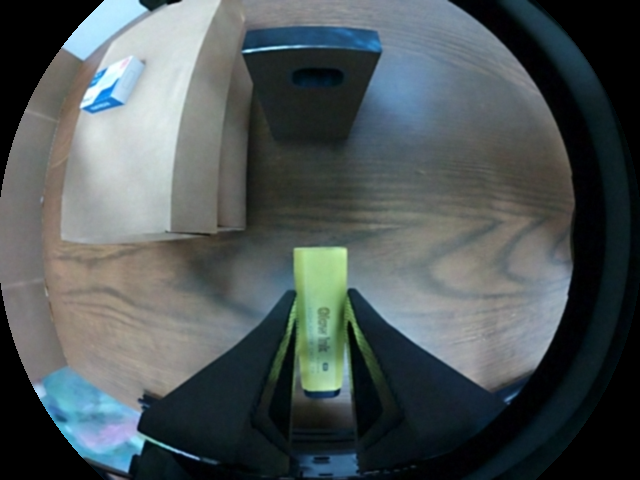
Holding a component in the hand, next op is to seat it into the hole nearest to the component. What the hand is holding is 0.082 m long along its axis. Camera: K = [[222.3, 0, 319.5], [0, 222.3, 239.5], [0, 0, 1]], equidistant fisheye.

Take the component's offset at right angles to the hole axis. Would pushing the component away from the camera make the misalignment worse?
Yes
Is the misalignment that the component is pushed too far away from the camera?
Yes
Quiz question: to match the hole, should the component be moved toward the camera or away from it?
Toward it
